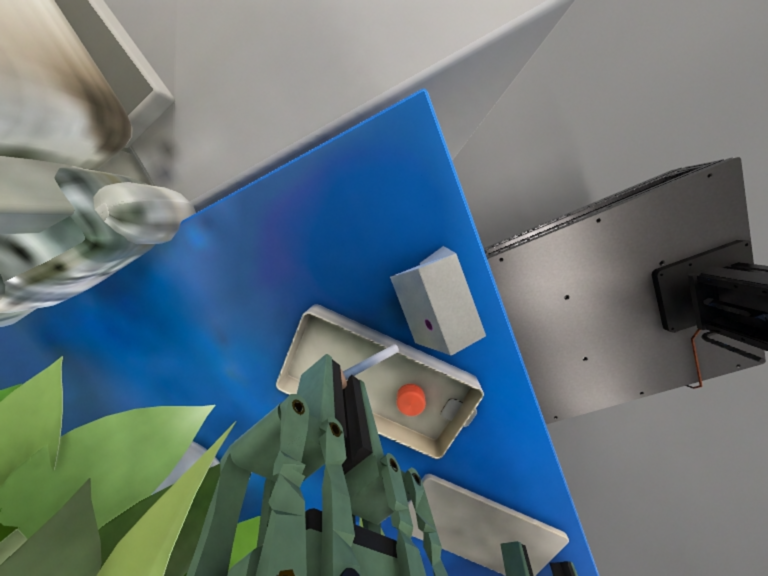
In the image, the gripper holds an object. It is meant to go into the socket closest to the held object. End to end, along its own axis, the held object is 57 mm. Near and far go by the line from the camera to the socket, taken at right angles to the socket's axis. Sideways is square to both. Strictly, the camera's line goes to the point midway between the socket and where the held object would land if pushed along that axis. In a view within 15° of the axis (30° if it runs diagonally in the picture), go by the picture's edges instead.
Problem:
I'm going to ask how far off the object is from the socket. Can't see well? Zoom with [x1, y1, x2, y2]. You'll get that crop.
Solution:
[340, 270, 460, 390]
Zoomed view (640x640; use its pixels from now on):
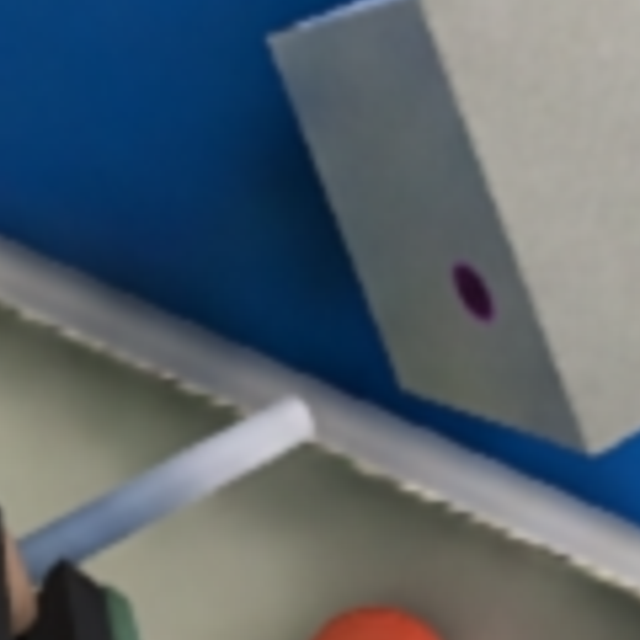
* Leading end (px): (305, 413)
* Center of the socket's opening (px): (473, 292)
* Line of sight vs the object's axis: 75°
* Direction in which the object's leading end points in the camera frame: [0.88, -0.37, 0.31]
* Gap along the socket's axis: 23 mm
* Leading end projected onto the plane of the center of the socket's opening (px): (449, 341)
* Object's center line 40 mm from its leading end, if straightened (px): (27, 555)
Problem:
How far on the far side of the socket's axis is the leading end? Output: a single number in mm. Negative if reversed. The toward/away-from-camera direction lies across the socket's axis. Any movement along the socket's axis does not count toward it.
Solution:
15
